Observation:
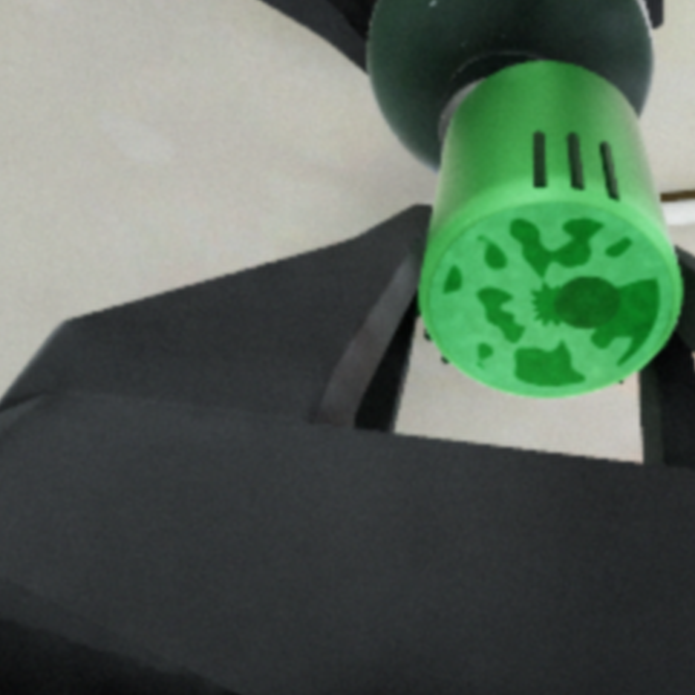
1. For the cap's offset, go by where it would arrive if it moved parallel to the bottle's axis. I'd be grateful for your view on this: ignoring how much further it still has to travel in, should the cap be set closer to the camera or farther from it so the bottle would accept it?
closer
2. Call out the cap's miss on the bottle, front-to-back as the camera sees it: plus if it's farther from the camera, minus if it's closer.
+1.5 mm
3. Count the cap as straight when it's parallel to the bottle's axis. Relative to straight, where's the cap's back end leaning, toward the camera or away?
It's leaning toward the camera.
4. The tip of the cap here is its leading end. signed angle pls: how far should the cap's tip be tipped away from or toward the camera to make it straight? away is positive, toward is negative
-5°
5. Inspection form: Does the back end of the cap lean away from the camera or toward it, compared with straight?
The back end leans 5° toward the camera.
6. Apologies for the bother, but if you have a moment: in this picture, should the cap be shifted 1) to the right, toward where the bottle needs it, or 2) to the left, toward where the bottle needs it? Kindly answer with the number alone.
2
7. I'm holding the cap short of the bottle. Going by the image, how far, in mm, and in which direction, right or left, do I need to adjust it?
6.8 mm, left
